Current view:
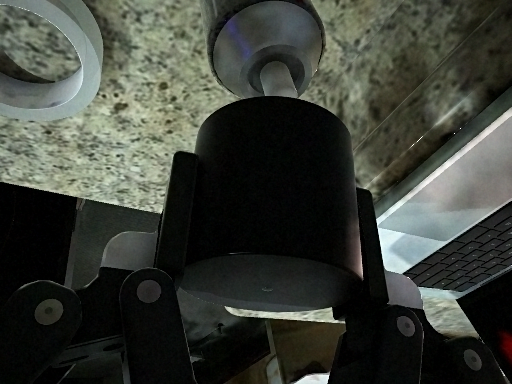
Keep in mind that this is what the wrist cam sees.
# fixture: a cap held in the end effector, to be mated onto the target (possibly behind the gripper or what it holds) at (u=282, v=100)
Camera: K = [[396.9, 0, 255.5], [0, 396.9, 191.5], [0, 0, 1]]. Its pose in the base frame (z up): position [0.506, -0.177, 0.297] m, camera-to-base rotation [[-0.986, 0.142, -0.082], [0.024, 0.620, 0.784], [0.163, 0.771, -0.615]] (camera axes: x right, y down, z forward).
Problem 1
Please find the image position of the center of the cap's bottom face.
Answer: [273, 150]

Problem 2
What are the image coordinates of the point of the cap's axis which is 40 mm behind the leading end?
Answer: [267, 264]

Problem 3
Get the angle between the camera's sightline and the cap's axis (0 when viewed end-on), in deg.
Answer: 53.3°

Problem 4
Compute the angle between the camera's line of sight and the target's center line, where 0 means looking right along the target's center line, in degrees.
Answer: 40.5°

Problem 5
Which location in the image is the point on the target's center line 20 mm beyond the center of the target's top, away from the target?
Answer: [294, 136]

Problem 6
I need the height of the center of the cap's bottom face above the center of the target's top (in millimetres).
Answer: 27.0 mm

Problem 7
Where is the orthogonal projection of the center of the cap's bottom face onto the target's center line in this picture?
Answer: [299, 150]

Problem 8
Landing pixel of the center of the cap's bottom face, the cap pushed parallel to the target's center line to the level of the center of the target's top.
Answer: [259, 99]

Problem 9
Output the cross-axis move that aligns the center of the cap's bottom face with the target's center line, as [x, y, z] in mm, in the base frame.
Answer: [-8.9, 1.6, 0.0]

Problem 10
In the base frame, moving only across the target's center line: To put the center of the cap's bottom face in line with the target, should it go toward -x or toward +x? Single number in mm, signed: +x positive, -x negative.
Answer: -8.9

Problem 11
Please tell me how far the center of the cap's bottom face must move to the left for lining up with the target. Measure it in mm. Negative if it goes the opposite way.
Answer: -8.2

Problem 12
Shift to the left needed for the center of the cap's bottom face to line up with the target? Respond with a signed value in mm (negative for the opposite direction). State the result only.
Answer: -8.2

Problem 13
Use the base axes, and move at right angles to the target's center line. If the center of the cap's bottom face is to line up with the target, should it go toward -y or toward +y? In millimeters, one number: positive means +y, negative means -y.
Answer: 1.6

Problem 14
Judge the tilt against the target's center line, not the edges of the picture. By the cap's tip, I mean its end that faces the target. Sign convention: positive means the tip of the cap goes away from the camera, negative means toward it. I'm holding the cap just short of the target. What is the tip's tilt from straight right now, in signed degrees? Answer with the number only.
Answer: -4.4

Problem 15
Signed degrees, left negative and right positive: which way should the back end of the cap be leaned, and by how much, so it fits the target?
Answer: +14.4°

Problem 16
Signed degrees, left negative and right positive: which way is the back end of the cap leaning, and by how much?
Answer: -14.4°

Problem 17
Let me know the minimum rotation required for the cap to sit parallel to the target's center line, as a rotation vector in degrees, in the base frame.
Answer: [8, -13, 0]

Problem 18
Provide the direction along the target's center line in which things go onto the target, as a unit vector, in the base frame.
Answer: [0.00, 0.00, -1.00]

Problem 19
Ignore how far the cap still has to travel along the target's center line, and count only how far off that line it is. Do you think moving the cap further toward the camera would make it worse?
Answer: Yes

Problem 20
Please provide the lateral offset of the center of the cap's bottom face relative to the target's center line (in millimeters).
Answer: 9.0 mm
